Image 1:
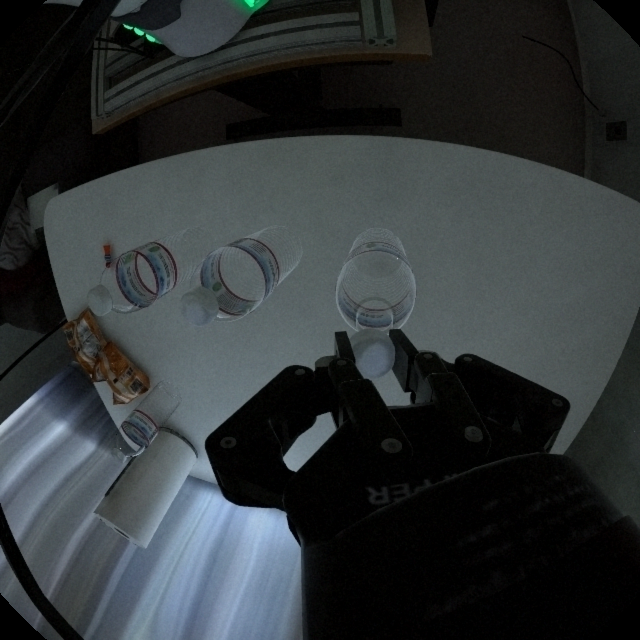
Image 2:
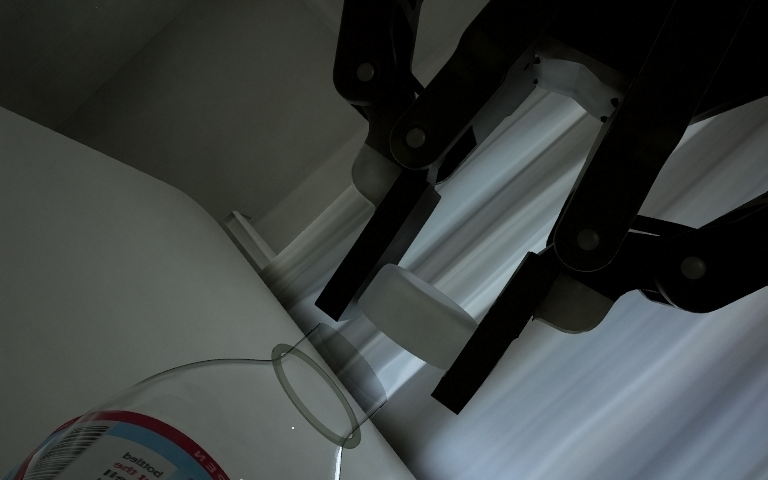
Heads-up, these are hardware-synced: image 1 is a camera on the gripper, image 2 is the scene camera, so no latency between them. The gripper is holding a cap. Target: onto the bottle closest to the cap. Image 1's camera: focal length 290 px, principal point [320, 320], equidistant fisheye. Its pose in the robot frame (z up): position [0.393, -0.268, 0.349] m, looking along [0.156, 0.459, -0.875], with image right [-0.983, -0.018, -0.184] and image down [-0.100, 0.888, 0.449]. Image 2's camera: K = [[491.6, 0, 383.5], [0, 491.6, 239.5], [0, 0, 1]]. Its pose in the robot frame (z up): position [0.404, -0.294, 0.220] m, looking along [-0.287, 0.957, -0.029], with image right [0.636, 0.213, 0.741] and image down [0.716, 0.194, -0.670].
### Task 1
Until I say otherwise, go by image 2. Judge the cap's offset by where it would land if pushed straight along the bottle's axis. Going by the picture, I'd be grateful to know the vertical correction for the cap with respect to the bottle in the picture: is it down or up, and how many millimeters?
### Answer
Up, 3.2 mm

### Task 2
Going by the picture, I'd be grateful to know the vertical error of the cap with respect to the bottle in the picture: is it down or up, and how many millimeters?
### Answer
Down, 3.2 mm

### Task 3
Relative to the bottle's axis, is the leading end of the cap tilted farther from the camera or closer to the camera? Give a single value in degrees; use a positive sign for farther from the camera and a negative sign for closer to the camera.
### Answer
+5

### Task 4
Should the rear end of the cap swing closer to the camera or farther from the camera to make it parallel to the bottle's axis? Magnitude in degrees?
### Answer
Farther, 5°

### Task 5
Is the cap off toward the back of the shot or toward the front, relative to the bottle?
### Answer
Toward the back

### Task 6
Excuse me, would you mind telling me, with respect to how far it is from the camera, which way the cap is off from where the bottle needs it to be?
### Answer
Too far from the camera

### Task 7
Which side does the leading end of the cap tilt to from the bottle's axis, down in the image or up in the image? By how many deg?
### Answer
Down, 13°

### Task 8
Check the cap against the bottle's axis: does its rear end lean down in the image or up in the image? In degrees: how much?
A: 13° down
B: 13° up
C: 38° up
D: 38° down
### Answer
B
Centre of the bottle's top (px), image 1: [374, 325]
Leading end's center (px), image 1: [368, 350]
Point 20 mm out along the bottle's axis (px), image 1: [373, 342]
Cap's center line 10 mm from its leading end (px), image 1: [372, 358]
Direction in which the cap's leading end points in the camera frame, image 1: [-0.03, -0.35, 0.94]
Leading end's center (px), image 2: [405, 333]
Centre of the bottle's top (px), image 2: [352, 361]
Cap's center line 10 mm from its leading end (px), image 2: [429, 299]
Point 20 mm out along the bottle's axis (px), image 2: [420, 301]
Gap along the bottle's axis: 11.7 mm
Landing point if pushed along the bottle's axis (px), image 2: [369, 365]
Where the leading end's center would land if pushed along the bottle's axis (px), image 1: [369, 340]
